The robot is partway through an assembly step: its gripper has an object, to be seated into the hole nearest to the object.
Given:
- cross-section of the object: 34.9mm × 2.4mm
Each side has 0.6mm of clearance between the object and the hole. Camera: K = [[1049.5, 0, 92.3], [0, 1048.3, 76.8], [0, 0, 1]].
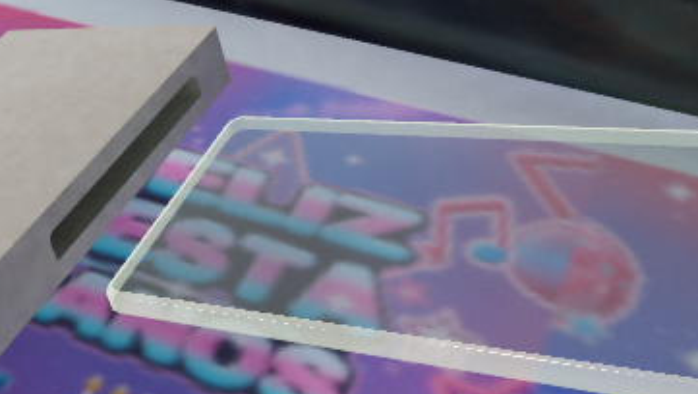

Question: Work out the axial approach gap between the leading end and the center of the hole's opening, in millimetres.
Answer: 6
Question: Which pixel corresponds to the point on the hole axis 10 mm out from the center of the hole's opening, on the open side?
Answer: (202, 162)
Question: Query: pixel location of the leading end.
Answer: (173, 203)
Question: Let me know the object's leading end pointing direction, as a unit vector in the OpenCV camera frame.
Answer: [-0.81, -0.01, 0.59]
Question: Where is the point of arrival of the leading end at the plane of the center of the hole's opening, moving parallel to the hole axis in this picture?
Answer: (130, 199)
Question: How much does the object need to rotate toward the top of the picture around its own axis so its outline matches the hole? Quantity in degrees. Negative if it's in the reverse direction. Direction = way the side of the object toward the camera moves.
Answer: 2
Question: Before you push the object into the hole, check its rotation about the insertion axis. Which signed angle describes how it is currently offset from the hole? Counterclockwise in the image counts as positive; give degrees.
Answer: +2°
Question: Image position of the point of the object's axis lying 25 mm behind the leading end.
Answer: (375, 221)
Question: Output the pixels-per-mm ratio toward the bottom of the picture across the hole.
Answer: 8.1
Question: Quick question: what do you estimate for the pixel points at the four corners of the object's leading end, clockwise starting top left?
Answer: (229, 114), (234, 129), (105, 309), (98, 292)
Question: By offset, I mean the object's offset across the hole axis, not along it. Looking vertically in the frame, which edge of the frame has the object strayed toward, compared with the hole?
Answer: The bottom edge
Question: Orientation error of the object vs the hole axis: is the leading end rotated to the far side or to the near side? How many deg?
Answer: 1 deg to the near side
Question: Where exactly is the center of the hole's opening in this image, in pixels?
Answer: (132, 158)
